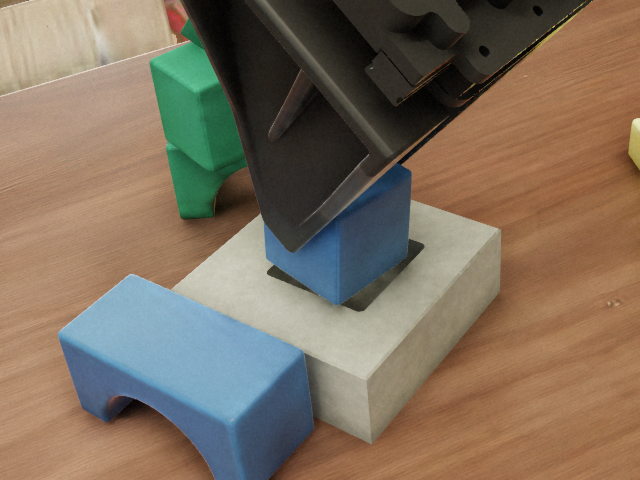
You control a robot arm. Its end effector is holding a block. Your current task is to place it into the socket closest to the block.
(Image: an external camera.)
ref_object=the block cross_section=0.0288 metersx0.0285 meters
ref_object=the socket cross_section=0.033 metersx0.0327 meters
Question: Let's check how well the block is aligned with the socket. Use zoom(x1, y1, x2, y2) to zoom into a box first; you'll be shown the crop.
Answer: zoom(150, 110, 500, 460)
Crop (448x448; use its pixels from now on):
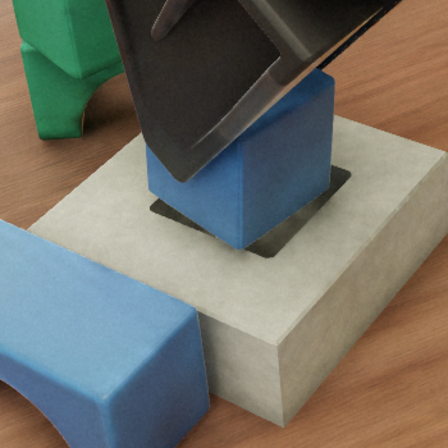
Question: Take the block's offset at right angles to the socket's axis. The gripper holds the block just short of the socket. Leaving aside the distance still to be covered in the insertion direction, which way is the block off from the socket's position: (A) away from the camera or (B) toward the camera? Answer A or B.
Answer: B
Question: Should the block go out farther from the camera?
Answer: Yes
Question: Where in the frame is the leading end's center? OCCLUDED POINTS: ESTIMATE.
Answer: (238, 189)
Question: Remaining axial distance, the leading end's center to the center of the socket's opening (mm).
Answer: 3 mm
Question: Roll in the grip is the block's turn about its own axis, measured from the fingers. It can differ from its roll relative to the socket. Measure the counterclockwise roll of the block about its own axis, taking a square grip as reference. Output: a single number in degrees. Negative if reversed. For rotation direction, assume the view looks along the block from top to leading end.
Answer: -6
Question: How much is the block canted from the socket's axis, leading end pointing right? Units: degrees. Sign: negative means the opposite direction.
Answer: -5
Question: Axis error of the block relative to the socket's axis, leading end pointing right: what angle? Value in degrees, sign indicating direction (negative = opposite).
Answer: -5
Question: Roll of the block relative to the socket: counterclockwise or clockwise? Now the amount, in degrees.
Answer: clockwise, 9°
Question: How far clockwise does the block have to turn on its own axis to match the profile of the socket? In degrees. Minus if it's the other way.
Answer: -9
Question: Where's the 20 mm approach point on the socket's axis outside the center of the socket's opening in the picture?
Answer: (244, 117)
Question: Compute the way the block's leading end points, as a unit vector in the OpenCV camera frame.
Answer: [0.01, 0.77, 0.64]
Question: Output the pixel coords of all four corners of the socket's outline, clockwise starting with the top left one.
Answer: (146, 209), (233, 129), (354, 172), (270, 260)
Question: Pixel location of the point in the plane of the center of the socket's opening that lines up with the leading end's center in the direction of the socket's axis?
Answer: (239, 200)
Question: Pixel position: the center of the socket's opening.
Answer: (251, 191)
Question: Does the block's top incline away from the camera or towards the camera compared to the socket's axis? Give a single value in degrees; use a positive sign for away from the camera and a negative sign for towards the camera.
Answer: -2
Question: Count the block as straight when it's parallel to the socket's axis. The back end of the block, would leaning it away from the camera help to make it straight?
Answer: Yes
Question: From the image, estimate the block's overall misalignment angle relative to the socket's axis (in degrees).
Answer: 5°
